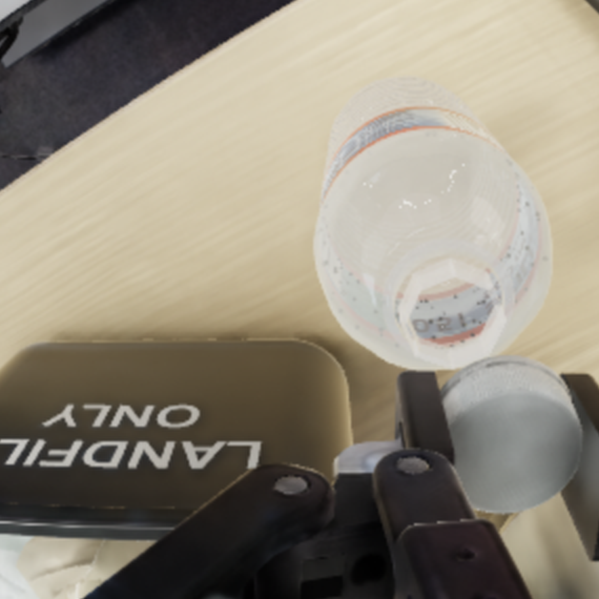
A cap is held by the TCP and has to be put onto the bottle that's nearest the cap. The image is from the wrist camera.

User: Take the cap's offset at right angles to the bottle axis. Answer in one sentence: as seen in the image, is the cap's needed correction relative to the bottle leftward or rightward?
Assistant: Its needed correction is leftward.
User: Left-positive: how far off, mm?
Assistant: -3.6 mm
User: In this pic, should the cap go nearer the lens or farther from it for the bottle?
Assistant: Nearer
